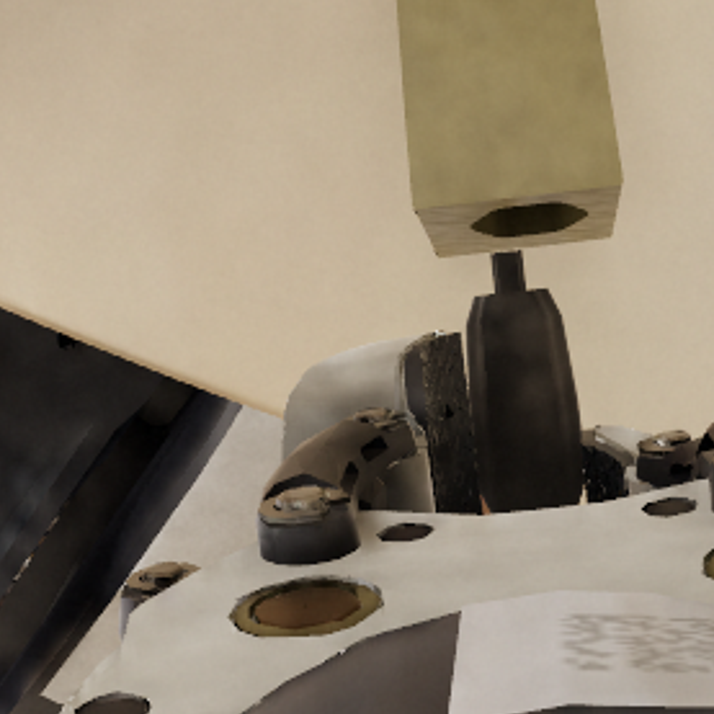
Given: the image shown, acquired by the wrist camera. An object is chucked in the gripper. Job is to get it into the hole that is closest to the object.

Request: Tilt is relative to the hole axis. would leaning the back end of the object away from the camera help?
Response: no

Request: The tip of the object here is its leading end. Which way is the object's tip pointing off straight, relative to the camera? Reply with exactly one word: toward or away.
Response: toward

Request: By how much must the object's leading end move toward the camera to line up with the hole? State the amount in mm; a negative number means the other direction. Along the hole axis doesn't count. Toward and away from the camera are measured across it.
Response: -1.6
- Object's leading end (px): (506, 252)
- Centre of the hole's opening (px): (529, 220)
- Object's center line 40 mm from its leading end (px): (531, 478)
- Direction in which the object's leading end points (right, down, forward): [-0.11, -0.99, 0.08]
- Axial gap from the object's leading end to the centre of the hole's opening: 5.6 mm
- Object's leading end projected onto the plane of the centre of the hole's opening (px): (502, 221)
